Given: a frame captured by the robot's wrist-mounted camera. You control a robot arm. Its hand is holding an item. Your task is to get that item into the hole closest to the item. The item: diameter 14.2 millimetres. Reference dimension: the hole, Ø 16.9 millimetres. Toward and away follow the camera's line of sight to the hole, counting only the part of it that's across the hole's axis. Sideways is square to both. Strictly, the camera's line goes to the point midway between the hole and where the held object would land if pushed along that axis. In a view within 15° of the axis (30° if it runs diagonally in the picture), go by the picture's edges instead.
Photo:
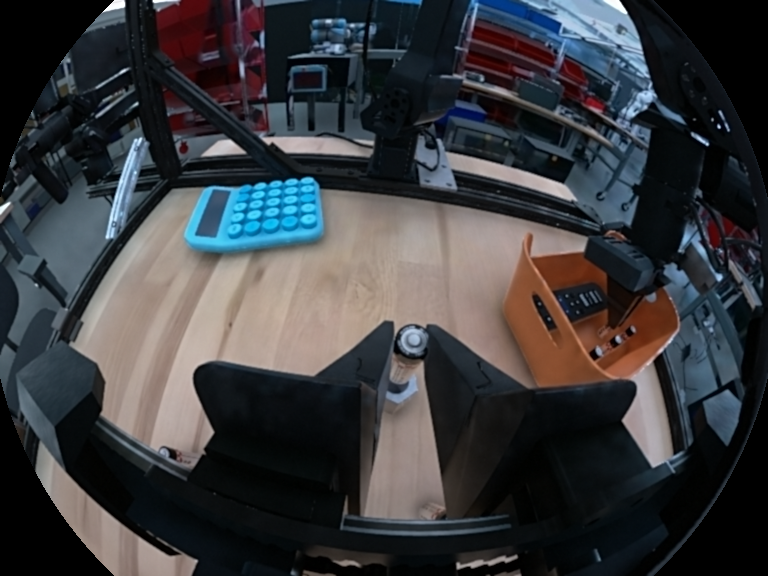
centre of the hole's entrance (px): (395, 381)
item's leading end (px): (399, 371)
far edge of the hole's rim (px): (401, 370)
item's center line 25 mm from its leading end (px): (405, 358)
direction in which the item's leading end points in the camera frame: [-0.05, 0.52, 0.85]
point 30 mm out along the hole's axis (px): (404, 363)
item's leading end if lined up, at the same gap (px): (402, 367)
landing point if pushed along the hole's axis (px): (393, 384)
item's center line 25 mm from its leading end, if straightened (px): (408, 353)
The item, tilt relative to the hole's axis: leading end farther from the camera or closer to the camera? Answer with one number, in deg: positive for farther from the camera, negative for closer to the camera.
7
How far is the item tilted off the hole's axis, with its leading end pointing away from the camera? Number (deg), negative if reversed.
7
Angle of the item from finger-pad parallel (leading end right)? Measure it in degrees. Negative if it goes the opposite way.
-2
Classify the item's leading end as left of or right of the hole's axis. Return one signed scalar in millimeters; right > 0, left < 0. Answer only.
-0.4
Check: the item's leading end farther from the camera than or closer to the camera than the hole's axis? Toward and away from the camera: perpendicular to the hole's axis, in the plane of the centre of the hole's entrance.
closer
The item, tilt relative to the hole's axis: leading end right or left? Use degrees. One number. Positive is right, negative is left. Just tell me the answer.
0
